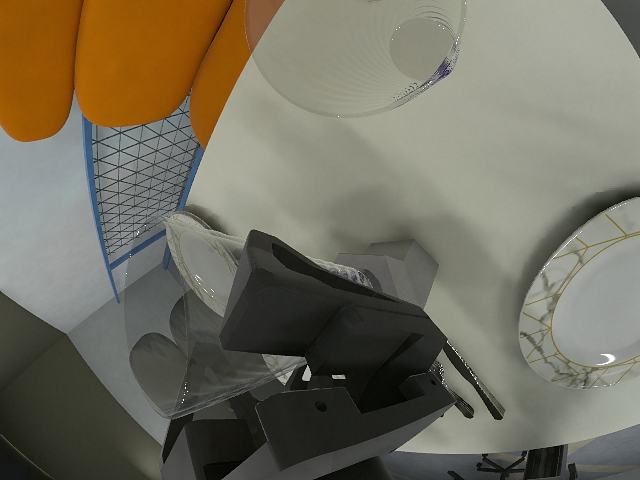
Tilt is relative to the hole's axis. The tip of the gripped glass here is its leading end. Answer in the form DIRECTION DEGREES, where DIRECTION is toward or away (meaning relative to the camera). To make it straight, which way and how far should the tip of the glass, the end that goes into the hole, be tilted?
toward 10
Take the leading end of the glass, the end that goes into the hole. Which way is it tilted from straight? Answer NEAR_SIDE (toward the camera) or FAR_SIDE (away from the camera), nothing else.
FAR_SIDE
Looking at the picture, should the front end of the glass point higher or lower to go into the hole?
lower
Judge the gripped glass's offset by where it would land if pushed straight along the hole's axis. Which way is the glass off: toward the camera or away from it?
Toward the camera, 8 mm.
